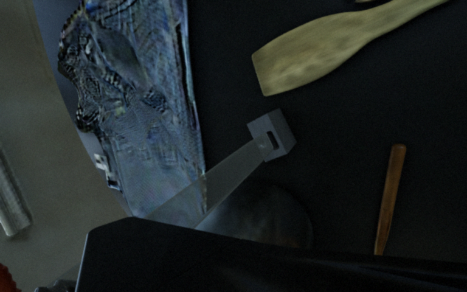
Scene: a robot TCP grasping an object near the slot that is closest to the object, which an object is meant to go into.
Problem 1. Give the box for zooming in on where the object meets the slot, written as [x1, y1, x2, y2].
[220, 80, 320, 180]
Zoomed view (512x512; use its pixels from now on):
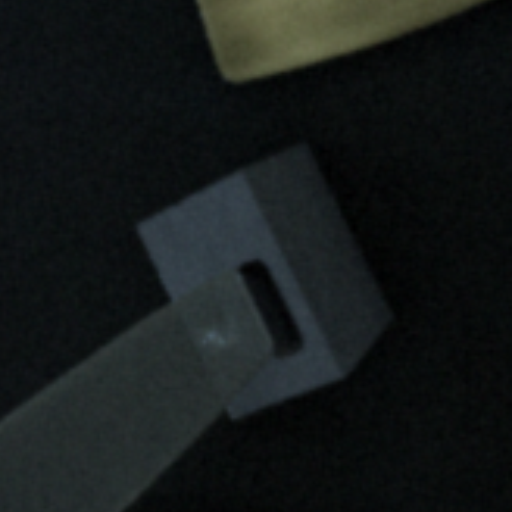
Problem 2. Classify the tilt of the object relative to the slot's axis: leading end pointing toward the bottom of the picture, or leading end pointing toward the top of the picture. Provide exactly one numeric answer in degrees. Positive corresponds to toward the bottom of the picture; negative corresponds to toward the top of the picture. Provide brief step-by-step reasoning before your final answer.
Leading end at (246, 313)
50 mm back along its center line: (155, 386)
If it were straight, that would be at (133, 403)
The difference has a component of 20.4 px toward the top of the picture
At about 6.48 px/mm, that's 20.4 / 6.48 = 3.1 mm
Its back end leans asin(3.1 / 50) = 4° that way, so its leading end points toward the bottom of the picture
Answer: 4
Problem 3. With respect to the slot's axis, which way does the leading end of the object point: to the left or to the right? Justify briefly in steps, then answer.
Leading end at (246, 313)
50 mm back along its center line: (155, 386)
If it were straight, that would be at (133, 403)
The difference has a component of 21.2 px to the right
At about 6.47 px/mm, that's 21.2 / 6.47 = 3.3 mm
Its back end leans asin(3.3 / 50) = 4° that way, so its leading end points to the left
Answer: left
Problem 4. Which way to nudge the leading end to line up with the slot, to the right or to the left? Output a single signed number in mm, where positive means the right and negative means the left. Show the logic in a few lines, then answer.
Leading end at (246, 313), slot at (267, 309)
Gap along the axis ≈ 8.8 mm
Pushed straight in, it lands at (261, 301)
Its miss has a component of 6.5 px to the left
Scale that way ≈ 5.08 px/mm
Offset = 6.5 / 5.08 = 1.3 mm
Answer: 1.3
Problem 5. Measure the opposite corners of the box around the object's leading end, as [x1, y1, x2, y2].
[218, 268, 275, 358]
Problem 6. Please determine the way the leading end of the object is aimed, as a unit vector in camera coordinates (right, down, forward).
[0.41, -0.23, 0.88]
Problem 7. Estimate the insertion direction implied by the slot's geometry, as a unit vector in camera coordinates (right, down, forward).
[0.47, -0.28, 0.84]
